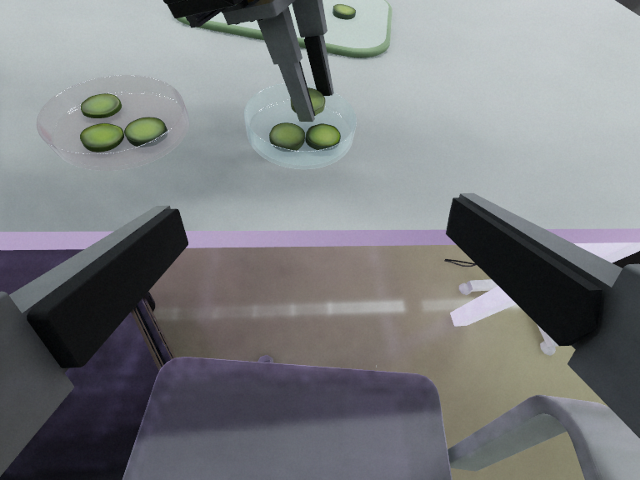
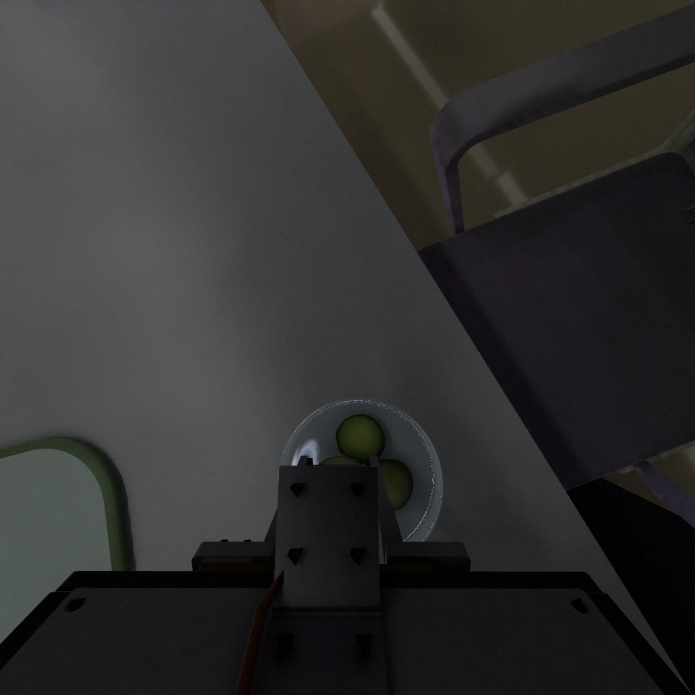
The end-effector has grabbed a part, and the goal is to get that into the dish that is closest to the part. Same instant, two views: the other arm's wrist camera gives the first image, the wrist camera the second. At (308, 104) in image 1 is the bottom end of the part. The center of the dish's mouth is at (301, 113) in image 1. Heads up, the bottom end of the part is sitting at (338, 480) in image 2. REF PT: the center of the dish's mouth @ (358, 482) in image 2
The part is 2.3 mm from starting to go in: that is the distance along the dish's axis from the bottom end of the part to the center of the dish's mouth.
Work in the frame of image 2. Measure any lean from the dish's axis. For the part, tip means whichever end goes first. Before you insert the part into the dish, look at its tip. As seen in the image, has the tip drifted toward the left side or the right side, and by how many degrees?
The left side, 4 degrees
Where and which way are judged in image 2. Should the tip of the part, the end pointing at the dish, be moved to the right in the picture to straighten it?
Yes
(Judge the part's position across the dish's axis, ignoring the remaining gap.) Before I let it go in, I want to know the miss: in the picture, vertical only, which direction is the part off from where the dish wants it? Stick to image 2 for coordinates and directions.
Up
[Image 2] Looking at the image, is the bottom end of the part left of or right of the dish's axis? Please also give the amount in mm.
Left, 11.7 mm
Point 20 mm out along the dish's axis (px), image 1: (302, 90)
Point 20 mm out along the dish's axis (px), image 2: (357, 491)
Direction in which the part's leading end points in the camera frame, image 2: [0.00, 0.16, 0.99]
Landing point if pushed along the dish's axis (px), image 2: (339, 479)
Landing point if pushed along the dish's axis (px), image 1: (308, 107)
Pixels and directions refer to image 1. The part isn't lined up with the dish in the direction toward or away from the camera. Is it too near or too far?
Too far
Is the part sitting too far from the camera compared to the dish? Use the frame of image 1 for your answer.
Yes
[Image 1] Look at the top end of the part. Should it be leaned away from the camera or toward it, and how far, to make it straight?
Away from the camera, 4 degrees
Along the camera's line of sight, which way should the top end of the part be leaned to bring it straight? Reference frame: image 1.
Away from the camera
